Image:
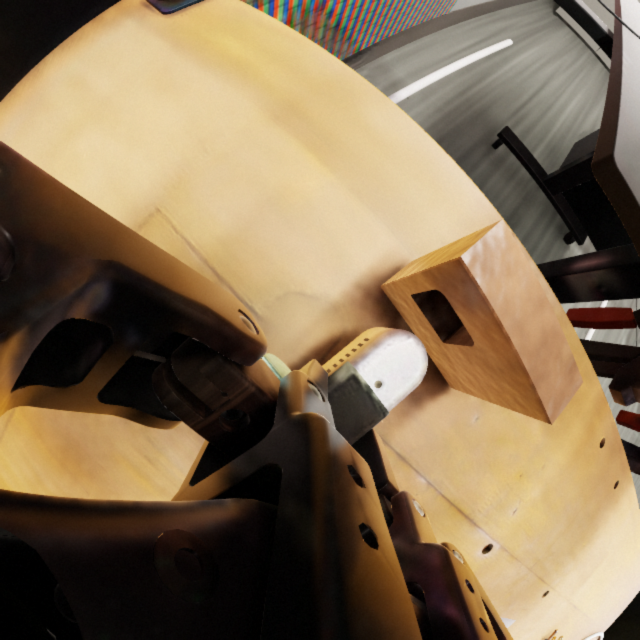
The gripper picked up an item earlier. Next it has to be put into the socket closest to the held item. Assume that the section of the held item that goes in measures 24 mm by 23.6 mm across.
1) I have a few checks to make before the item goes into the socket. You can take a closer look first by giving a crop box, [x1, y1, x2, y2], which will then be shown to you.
[280, 210, 520, 450]
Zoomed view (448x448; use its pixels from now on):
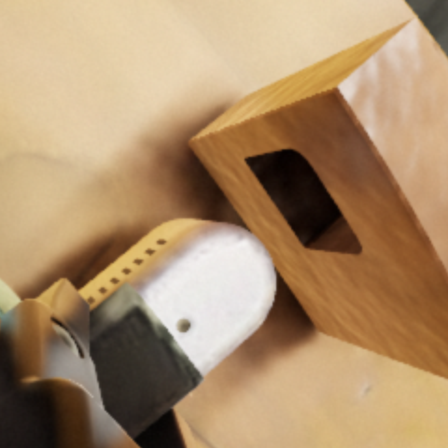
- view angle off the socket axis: 67°
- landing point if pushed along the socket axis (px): (293, 198)
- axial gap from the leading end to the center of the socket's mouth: 14.4 mm
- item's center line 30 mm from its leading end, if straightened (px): (128, 338)
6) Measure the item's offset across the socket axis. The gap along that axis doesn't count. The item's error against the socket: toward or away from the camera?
Away
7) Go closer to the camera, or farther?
Closer.
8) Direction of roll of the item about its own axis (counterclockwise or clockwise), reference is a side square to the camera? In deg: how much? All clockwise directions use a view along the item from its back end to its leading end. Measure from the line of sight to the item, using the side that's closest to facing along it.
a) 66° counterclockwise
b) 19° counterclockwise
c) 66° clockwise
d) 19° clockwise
d
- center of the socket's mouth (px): (302, 203)
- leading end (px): (243, 242)
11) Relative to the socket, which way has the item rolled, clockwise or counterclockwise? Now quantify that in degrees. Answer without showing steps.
clockwise, 2°
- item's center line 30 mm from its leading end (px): (130, 340)
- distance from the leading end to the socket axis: 2.6 mm
